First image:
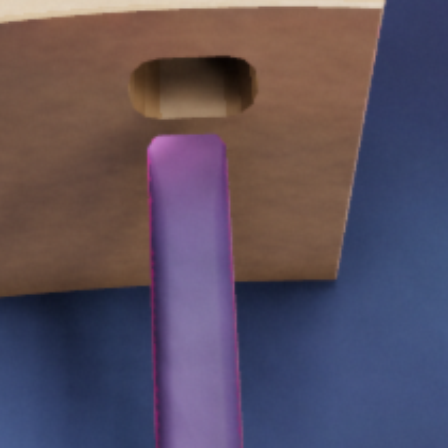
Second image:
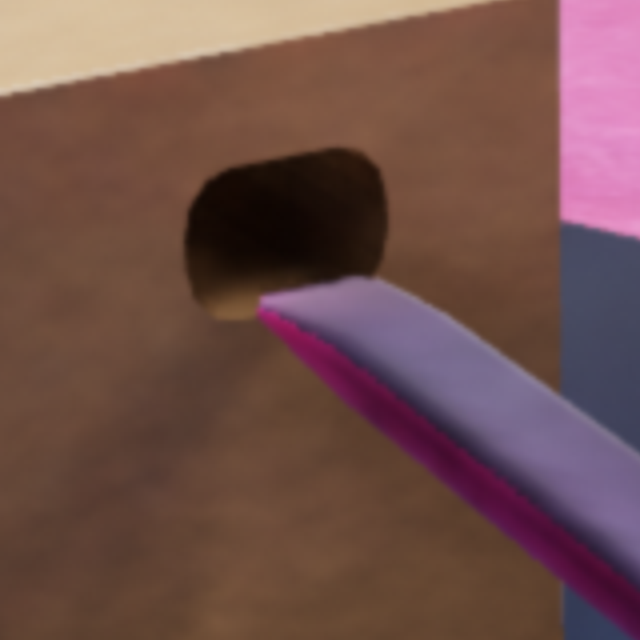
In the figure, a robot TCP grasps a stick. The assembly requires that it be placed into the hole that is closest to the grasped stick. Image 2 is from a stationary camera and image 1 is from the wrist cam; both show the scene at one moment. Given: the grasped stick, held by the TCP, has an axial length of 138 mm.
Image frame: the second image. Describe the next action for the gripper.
Move the stick 1.9 mm up in the image. Then guide it straight in.
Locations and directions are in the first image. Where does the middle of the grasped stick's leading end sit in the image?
(186, 137)
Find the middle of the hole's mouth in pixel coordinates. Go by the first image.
(193, 88)
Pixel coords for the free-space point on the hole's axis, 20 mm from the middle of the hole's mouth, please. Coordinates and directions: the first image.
(201, 247)
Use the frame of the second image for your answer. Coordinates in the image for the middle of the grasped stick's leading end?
(310, 292)
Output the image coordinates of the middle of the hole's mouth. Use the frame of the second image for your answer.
(286, 234)
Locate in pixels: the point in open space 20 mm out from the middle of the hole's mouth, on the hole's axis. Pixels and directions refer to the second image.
(445, 340)
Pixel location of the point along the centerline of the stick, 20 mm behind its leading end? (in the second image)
(474, 418)
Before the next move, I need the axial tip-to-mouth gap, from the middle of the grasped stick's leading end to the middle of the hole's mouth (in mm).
5.1
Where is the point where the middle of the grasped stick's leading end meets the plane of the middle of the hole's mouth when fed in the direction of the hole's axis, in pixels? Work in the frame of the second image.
(273, 266)
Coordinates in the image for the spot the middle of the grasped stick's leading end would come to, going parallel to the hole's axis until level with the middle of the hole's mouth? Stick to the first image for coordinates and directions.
(184, 100)
